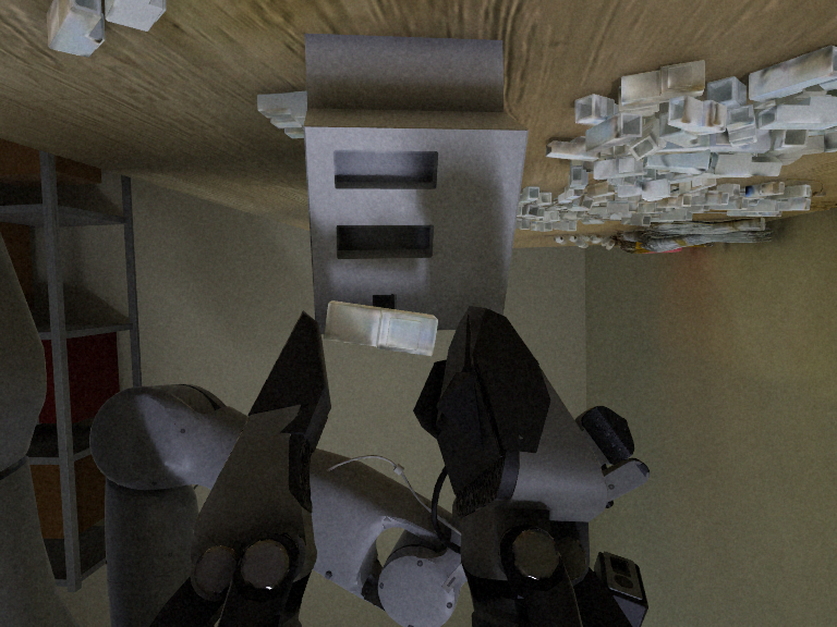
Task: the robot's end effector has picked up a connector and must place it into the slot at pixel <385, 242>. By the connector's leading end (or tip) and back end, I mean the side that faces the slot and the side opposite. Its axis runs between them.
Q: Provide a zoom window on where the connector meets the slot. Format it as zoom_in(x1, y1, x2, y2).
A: zoom_in(260, 170, 510, 420)
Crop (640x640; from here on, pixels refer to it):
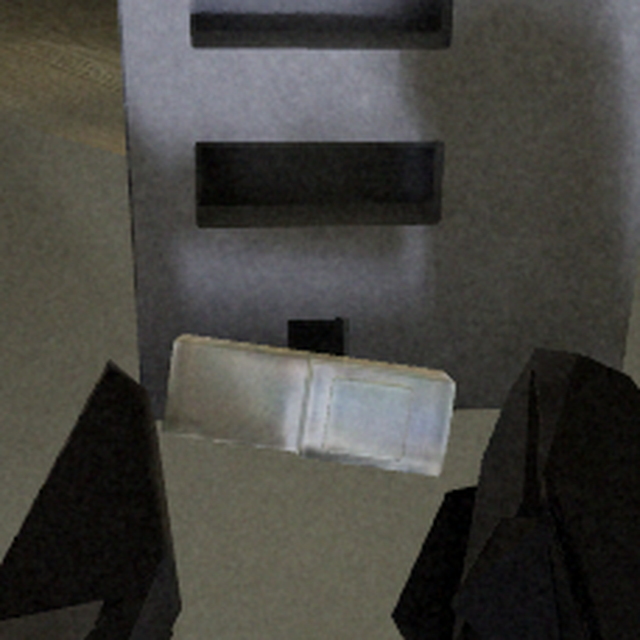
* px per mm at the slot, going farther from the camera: 8.6

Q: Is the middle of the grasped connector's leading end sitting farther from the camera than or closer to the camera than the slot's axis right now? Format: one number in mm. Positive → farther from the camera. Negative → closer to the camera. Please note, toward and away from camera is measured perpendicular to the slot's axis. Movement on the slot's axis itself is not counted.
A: +10.8

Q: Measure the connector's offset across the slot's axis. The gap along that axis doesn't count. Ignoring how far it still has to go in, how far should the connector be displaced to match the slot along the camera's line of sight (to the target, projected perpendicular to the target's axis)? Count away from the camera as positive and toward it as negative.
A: -10.8 mm

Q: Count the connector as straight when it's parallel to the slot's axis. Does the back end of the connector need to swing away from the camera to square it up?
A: Yes

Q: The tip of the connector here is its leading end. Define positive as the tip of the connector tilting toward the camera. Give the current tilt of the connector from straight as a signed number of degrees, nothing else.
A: -25
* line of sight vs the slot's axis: 23 degrees

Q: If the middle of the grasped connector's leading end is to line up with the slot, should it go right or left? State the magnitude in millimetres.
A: right, 5.1 mm
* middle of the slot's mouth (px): (320,184)
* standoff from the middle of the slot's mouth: 25.3 mm
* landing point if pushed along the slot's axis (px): (290,281)
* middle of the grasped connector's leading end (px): (307,398)
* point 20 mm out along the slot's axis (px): (338,265)
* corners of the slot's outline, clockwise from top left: (194,142), (445,140), (440,224), (196,228)
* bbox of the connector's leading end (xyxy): [166, 333, 446, 461]
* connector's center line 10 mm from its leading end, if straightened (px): (315,455)
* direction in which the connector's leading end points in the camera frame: [-0.08, -0.10, 0.99]

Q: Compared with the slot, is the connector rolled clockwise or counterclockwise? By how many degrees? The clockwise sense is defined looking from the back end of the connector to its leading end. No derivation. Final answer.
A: clockwise, 9 degrees

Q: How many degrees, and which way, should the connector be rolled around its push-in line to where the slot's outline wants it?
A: 9° counterclockwise.

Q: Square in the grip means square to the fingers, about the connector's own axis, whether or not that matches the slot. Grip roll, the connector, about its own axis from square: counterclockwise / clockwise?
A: clockwise
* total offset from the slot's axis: 12.0 mm
